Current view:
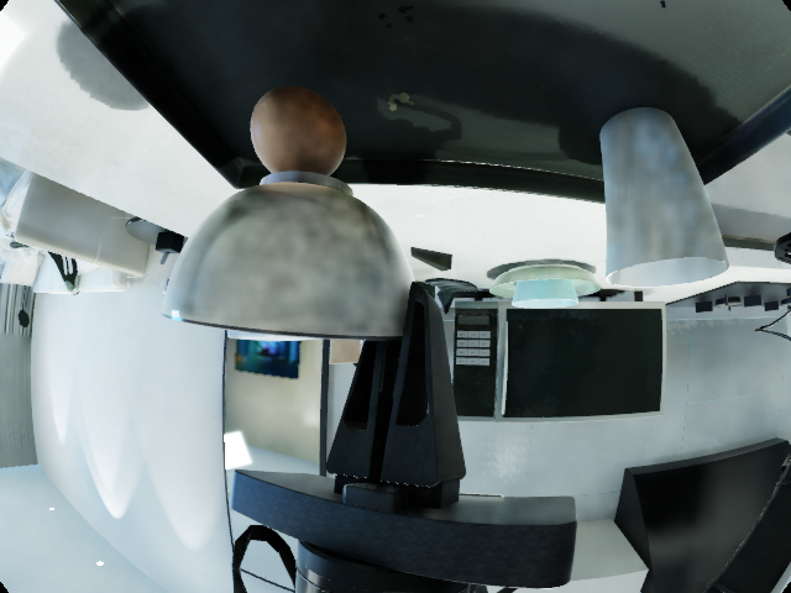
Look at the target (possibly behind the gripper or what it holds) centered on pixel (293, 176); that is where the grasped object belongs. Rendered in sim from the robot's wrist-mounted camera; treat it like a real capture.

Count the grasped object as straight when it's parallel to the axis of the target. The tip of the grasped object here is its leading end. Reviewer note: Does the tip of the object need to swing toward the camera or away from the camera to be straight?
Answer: The tip needs to swing 6° away from the camera.
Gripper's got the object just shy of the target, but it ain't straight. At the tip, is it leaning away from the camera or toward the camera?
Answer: Toward
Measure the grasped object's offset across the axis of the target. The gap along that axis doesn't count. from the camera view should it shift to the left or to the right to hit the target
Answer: to the left
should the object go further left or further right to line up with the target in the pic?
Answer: further left
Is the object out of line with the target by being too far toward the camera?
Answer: No
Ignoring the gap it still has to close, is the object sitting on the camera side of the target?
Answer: No
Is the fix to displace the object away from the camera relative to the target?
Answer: No
